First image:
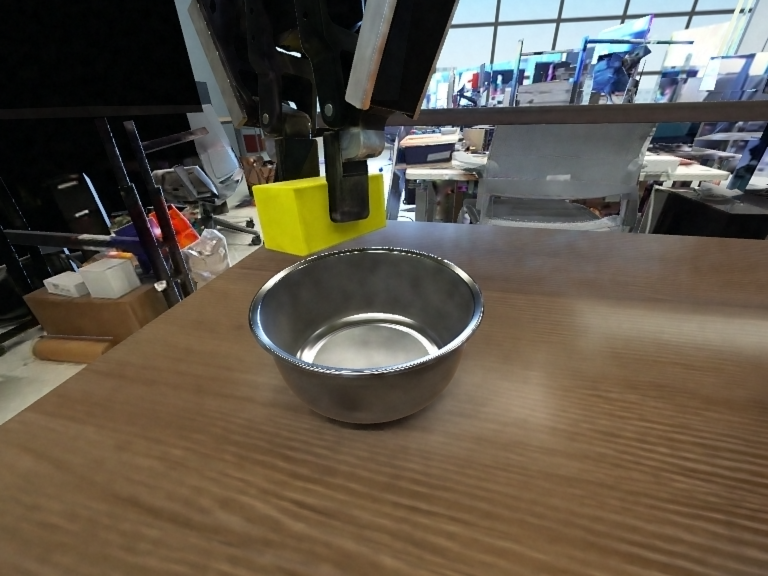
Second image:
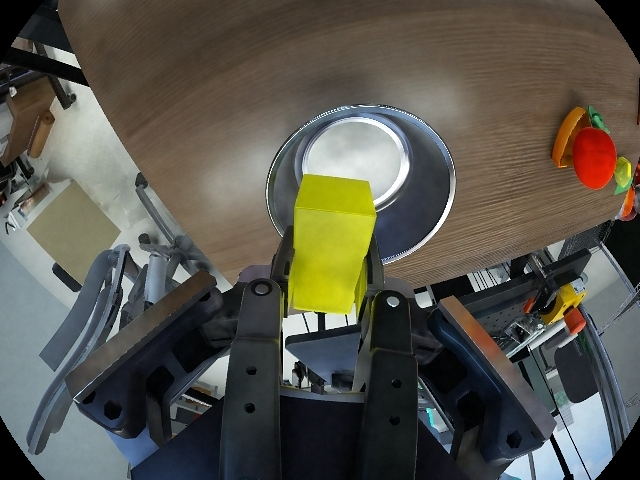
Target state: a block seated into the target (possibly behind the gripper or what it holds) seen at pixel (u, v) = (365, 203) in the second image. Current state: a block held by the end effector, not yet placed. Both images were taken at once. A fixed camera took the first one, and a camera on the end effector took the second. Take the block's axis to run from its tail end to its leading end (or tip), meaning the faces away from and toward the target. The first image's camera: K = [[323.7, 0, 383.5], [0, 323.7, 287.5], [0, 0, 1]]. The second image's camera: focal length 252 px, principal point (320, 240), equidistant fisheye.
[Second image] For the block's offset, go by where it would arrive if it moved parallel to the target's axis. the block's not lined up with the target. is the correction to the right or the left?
to the right
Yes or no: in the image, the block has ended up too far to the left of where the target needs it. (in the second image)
Yes
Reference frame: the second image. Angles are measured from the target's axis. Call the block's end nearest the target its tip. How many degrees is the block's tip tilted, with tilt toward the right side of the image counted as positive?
4°
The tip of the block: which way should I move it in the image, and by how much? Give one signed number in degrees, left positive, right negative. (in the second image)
4°
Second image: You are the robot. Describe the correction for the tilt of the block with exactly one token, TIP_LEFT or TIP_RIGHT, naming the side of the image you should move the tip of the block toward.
TIP_LEFT
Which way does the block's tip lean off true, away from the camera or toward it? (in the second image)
Away
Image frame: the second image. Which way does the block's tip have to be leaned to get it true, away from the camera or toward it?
Toward
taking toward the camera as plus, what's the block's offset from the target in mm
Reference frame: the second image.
+6.2 mm
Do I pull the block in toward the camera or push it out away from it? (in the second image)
Push it out away from the camera, 6.2 mm.
